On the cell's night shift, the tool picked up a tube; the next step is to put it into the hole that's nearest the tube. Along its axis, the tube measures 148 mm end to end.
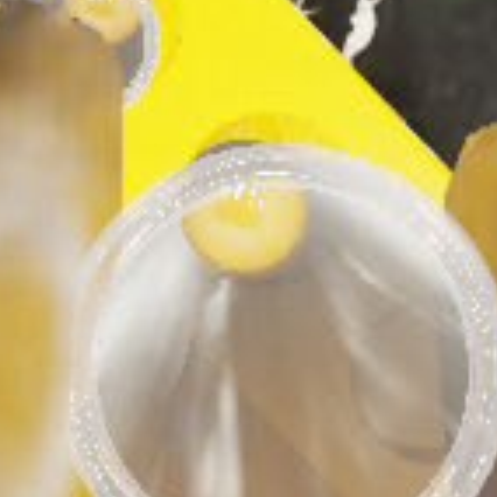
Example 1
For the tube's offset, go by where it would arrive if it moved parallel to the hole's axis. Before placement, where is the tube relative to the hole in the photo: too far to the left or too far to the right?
It's too far to the left.
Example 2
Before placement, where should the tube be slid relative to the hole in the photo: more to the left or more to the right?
It should be slid more to the right.
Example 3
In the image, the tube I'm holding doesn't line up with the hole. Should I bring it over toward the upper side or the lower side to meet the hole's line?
lower
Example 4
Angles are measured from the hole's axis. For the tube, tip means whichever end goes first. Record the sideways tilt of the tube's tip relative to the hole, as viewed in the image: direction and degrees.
Right, 2.3°
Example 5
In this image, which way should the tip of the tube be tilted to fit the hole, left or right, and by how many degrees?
Left, 2.3 degrees
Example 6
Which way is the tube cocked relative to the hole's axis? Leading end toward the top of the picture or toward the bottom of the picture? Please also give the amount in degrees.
down, 4.9 degrees
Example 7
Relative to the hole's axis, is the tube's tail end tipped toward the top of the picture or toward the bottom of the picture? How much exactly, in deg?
up, 4.9 degrees
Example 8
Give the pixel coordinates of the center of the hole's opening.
(268, 199)
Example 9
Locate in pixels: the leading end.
(242, 208)
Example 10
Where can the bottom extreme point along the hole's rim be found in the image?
(267, 286)
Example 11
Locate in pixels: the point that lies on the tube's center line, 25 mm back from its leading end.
(244, 217)
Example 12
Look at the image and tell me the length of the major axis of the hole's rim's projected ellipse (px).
175 px
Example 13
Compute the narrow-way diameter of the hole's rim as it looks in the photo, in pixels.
171 px
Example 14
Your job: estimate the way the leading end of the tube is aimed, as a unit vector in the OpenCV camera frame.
[0.05, -0.05, 1.00]
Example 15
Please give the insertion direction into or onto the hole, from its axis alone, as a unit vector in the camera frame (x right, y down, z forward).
[0.01, -0.13, 0.99]
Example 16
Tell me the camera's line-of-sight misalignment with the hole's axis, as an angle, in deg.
7.7 degrees
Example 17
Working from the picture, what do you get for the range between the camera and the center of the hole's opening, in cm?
25.0 cm
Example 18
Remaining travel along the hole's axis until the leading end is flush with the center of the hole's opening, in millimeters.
Unclear when looking along the axis: roughly 20 to 46 mm. A side view would help.
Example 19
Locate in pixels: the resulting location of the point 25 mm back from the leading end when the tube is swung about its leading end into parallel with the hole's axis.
(255, 239)
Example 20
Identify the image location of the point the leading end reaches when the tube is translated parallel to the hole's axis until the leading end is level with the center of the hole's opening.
(229, 174)
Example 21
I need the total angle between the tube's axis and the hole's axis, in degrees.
5.4 degrees
